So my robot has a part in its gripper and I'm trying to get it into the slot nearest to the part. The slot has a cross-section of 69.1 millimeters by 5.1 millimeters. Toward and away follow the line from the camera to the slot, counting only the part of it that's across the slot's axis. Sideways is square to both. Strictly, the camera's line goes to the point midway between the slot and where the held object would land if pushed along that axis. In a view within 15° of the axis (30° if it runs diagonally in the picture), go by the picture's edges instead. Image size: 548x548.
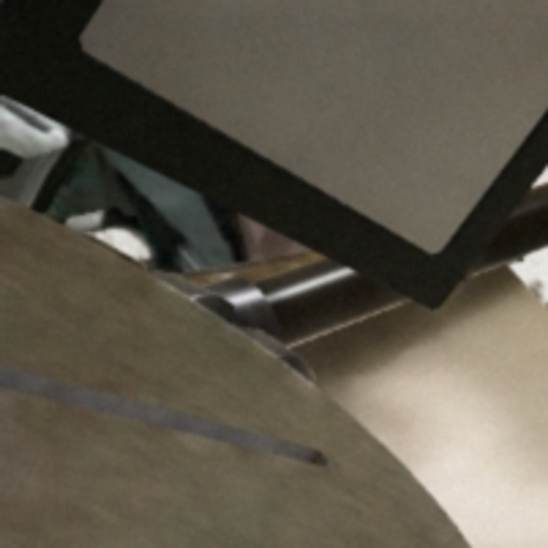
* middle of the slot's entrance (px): (141, 412)
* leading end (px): (255, 219)
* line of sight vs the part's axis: 78.9 degrees
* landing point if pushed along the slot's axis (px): (104, 430)
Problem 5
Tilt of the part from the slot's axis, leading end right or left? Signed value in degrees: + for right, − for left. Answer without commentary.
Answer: 0.3
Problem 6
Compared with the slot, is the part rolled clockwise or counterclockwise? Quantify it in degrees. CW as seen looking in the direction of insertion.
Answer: 1.0 degrees counterclockwise
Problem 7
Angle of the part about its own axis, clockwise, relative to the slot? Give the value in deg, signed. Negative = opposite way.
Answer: -1.0
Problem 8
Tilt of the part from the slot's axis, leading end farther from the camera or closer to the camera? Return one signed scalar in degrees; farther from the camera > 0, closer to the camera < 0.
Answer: 0.4
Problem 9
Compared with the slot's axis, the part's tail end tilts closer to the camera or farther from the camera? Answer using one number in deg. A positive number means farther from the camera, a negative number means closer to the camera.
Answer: -0.4
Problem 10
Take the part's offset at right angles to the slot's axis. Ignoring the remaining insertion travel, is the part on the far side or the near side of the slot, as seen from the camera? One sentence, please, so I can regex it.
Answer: It is on the near side.
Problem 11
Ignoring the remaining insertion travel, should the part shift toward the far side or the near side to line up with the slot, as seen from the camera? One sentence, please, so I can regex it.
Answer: It should shift toward the far side.
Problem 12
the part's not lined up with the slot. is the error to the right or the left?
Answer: to the left
